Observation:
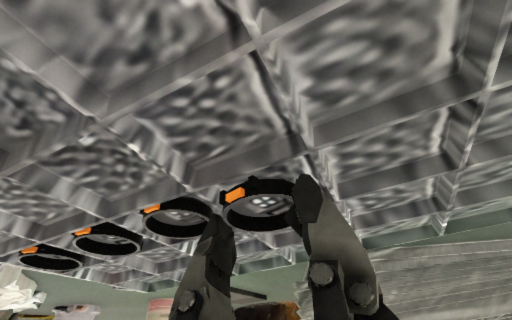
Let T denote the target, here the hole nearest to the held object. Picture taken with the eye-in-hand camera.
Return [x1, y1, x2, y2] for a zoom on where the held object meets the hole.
[130, 0, 430, 300]
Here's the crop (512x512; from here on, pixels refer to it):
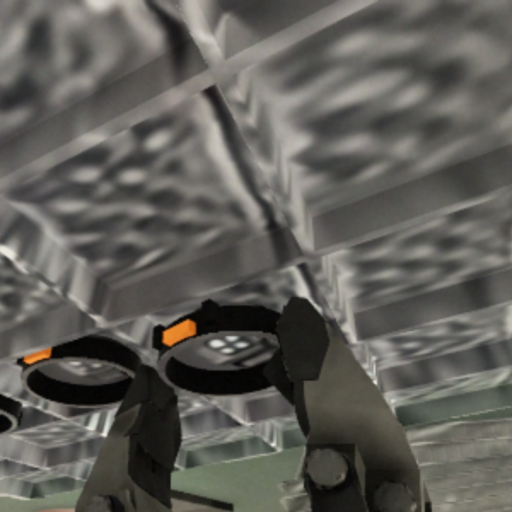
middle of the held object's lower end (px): (228, 336)
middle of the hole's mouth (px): (239, 335)
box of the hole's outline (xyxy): [114, 260, 349, 384]
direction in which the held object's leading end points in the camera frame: [-0.05, -0.78, 0.62]
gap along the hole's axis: 3.4 mm
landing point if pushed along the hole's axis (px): (227, 327)
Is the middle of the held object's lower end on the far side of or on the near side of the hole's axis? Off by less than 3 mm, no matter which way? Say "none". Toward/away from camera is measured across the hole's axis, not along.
near side
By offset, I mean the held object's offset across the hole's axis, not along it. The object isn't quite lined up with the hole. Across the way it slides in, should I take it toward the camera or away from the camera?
away
